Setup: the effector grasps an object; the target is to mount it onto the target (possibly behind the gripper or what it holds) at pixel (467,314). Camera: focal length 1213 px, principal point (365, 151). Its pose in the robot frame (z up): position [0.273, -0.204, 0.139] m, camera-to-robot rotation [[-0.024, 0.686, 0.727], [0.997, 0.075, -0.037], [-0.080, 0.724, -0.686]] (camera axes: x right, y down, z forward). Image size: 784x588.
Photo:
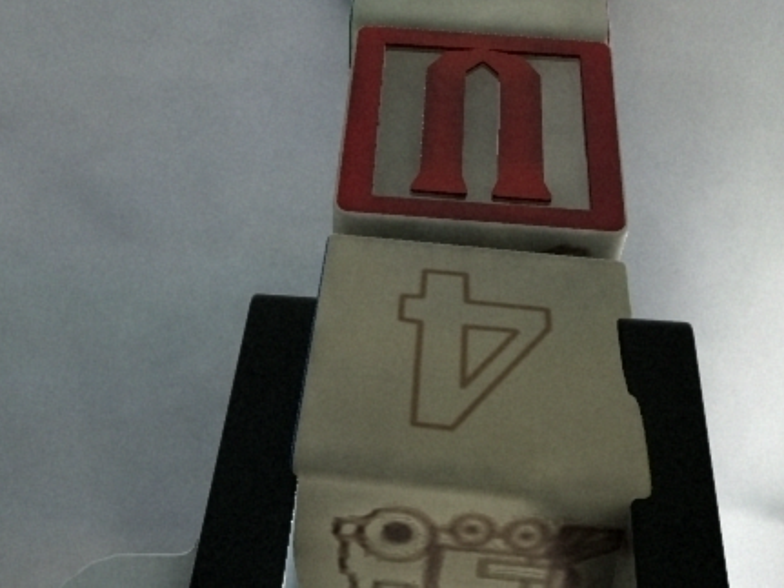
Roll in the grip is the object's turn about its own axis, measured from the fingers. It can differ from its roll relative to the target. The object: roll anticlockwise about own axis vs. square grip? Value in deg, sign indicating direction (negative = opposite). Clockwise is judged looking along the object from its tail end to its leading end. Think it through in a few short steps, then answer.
Across its leading end, its midline runs from (324, 321) to (602, 348)
Square in the fingers, that would run from (324, 324) to (603, 345)
So it's rolled about 2° clockwise
Final answer: -2

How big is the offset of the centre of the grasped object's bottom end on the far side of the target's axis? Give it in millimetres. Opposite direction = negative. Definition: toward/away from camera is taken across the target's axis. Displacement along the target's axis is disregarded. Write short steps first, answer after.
Leading end at (463, 334), target at (467, 314)
Gap along the axis ≈ 2.8 mm
Pushed straight on, it lands at (463, 313)
Its miss has a component of 0.7 px nearer to the camera
Scale that way ≈ 5.44 px/mm
Offset = 0.7 / 5.44 = 0.1 mm
Final answer: -0.1

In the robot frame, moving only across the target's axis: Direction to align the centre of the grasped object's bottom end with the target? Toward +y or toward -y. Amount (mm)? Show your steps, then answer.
Move to the right ≈ 0.4 mm, along [-0.07, 1.00, 0.00]
Move further from the camera ≈ 0.1 mm, along [1.00, 0.07, 0.00]
y: 0.4 × 1.0 + 0.1 × 0.07 = 0.4 mm
Final answer: +y, 0.4 mm

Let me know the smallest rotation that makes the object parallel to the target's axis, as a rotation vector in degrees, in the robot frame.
[-1, 8, 0]

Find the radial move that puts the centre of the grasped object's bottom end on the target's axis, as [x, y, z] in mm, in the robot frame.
[0.1, 0.4, 0.0]

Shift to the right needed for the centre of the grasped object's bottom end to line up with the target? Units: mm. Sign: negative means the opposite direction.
0.4

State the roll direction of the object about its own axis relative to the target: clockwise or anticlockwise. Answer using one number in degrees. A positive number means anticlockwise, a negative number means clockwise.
-1

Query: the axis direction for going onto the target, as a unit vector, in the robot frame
[0.00, 0.00, -1.00]

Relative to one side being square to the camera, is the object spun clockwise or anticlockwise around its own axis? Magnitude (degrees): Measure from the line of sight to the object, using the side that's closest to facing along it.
clockwise, 4°

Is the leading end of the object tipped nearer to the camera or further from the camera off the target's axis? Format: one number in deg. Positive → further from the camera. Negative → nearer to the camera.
8

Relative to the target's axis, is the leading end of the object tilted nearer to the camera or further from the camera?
further

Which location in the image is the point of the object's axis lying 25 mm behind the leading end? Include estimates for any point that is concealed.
(455, 538)

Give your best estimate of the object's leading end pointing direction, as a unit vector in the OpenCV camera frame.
[0.09, -0.63, 0.77]

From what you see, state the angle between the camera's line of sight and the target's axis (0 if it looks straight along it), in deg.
54°

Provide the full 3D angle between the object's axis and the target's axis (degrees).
8°
